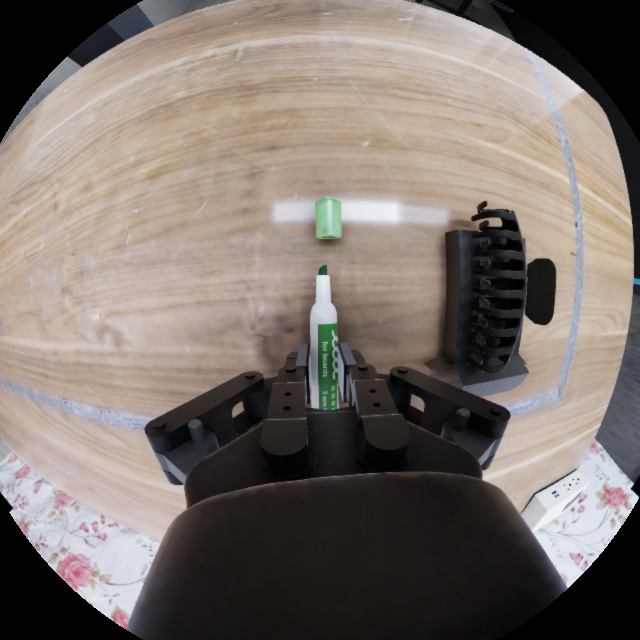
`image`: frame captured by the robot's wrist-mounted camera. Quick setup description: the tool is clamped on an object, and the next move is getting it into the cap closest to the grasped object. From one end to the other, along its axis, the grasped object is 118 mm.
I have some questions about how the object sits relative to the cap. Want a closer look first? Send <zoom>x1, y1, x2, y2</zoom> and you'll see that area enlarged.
<zoom>270, 220, 380, 330</zoom>
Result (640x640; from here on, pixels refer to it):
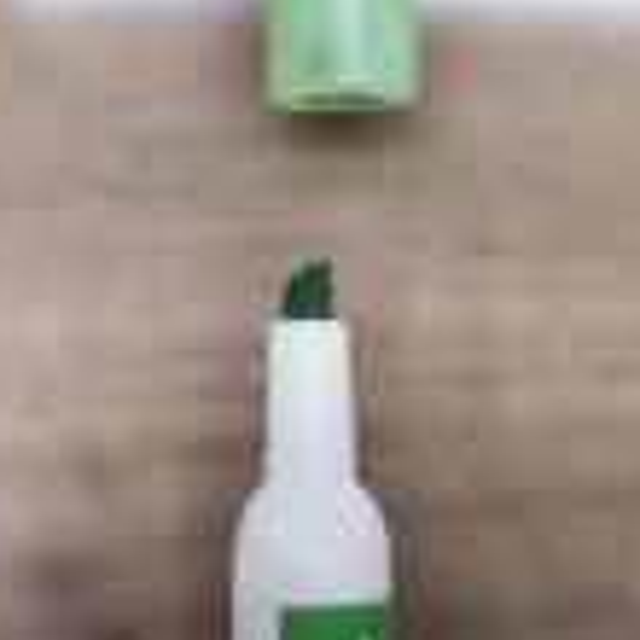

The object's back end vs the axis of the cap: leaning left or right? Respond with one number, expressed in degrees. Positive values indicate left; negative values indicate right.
0

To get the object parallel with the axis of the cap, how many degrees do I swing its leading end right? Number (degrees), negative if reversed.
0

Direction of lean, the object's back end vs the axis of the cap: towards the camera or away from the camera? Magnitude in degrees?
Towards, 5 degrees

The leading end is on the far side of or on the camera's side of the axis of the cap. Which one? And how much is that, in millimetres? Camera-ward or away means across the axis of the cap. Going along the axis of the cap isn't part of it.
Can't tell exactly from this view: probably between 11.0 mm to the camera's side and 9.0 mm to the far side. A closer look or another angle would help.

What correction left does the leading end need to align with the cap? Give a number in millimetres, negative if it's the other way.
-3.4

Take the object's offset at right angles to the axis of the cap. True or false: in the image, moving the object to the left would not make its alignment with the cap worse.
False
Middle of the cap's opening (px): [343, 101]
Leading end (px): [314, 259]
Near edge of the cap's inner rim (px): [343, 95]
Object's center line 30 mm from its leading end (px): [319, 548]
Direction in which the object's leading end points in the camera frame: [-0.02, -1.00, -0.10]
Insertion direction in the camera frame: [-0.02, -0.98, -0.19]
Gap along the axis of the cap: 17.4 mm
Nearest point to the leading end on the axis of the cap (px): [346, 260]
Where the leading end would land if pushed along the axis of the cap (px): [310, 92]
